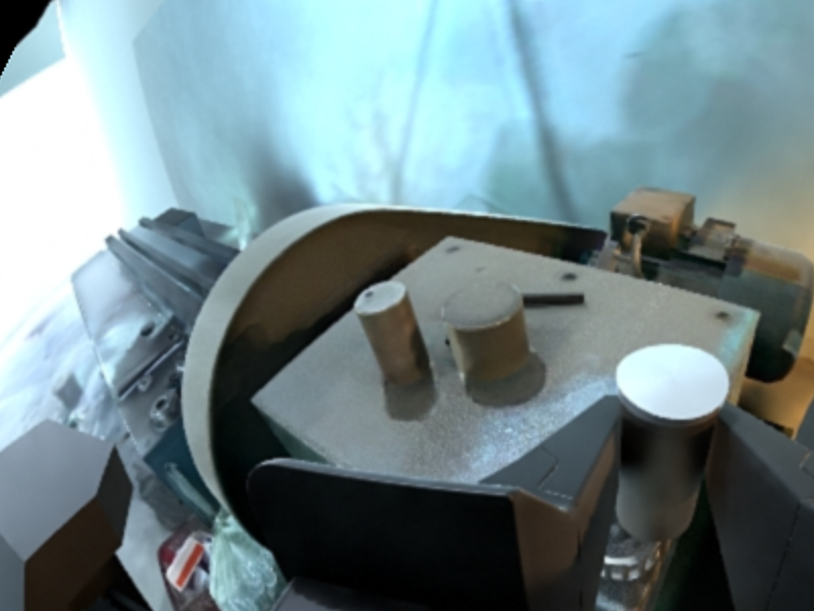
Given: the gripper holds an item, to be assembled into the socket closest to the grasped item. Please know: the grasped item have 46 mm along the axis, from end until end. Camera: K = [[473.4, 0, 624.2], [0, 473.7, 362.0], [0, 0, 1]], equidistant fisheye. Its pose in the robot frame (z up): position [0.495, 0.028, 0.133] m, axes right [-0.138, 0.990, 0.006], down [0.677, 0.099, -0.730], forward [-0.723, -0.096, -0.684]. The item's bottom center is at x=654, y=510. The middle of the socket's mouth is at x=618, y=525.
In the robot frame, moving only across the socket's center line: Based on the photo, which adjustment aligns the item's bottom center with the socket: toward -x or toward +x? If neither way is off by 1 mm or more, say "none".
none

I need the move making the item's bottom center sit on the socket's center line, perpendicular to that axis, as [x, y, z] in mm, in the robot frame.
[-0.4, -9.4, 0.0]

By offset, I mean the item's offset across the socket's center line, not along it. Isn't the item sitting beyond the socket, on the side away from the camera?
No

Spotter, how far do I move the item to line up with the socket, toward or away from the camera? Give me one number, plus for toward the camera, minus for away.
-1.1 mm

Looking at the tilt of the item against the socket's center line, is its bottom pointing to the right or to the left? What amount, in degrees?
1° left

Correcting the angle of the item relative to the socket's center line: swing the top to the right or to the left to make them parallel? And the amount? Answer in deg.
1° left

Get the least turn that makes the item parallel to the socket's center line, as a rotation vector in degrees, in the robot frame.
[1, 4, 0]

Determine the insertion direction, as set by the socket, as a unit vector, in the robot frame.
[0.00, 0.00, -1.00]

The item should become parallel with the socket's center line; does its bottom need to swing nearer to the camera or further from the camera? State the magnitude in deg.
4° further

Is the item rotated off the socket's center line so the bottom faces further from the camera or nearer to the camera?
Nearer

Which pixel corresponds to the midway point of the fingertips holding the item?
x=657, y=418

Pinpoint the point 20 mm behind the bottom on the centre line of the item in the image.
x=661, y=462

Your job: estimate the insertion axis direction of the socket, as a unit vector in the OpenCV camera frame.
[-0.01, 0.73, 0.68]

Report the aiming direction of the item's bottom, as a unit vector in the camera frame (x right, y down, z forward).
[-0.03, 0.78, 0.63]

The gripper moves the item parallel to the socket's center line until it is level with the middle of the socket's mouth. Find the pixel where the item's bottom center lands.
x=652, y=531

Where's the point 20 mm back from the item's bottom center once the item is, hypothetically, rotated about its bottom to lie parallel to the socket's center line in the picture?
x=659, y=467

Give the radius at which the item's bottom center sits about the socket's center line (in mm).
9.4
